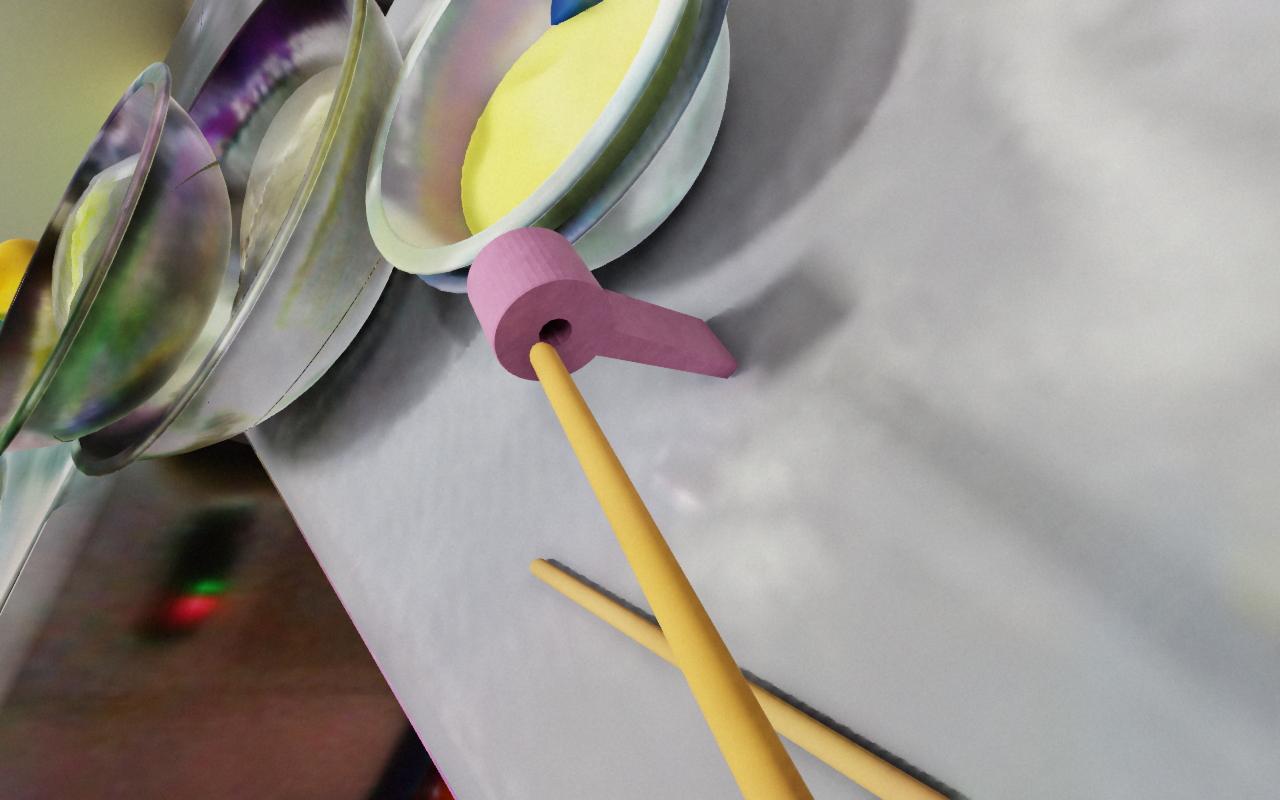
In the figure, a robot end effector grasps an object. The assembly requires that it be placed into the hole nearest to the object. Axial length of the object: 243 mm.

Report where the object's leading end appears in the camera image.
(540, 351)

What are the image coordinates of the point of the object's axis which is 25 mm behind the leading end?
(571, 409)

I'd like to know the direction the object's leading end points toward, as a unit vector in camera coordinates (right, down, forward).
[-0.38, -0.55, 0.74]

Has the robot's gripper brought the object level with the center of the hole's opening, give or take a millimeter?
No

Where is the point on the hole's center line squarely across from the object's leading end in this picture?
(567, 352)

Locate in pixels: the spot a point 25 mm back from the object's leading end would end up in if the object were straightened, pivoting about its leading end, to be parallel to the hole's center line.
(577, 421)

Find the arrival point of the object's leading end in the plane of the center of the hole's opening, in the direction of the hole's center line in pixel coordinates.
(529, 331)

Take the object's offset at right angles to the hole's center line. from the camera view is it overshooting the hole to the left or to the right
to the left

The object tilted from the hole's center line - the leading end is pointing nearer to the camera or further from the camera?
Further

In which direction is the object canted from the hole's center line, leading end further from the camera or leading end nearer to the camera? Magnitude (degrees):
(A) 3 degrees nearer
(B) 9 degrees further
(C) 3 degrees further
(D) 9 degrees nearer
B

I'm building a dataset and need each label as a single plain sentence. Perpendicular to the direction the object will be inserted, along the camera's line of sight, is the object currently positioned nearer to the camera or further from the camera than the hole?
It is positioned nearer to the camera.
